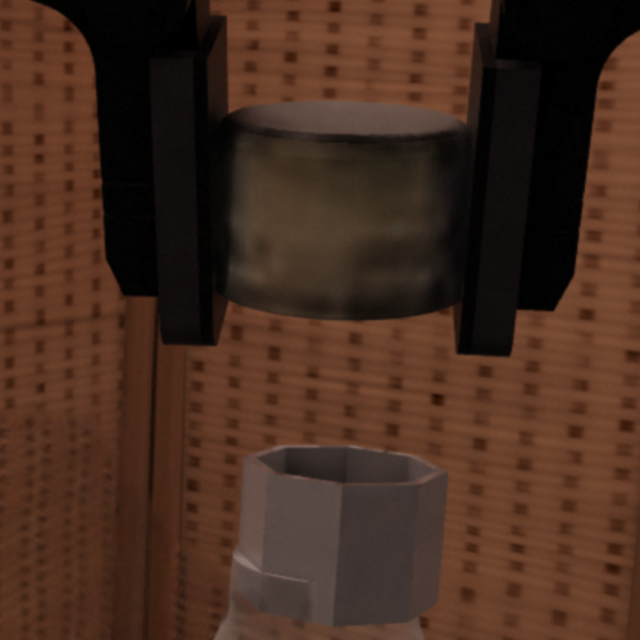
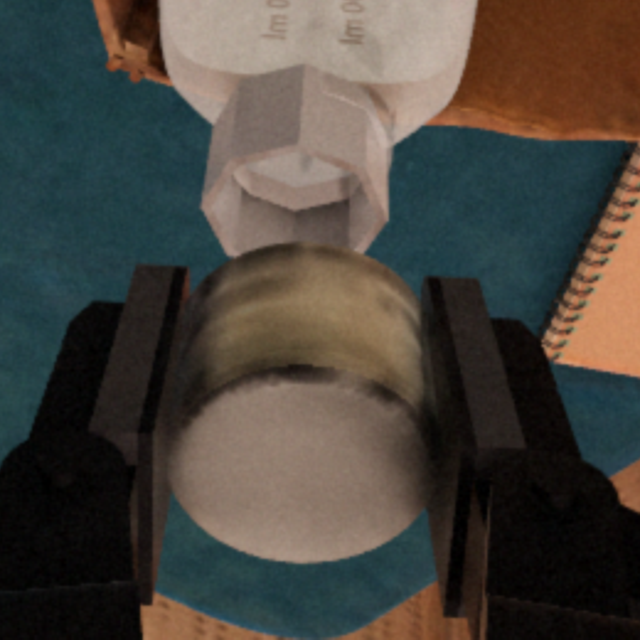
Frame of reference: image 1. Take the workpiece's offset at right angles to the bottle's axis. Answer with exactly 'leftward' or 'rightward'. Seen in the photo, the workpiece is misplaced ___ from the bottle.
leftward
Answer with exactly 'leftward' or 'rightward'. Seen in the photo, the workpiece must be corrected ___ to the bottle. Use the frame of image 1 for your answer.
rightward
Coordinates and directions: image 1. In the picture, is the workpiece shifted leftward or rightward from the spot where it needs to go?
It's shifted leftward.
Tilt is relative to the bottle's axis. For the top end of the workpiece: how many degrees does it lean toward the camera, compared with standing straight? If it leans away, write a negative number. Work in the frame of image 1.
+10°
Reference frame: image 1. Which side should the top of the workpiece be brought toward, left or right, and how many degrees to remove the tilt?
Right, 2°
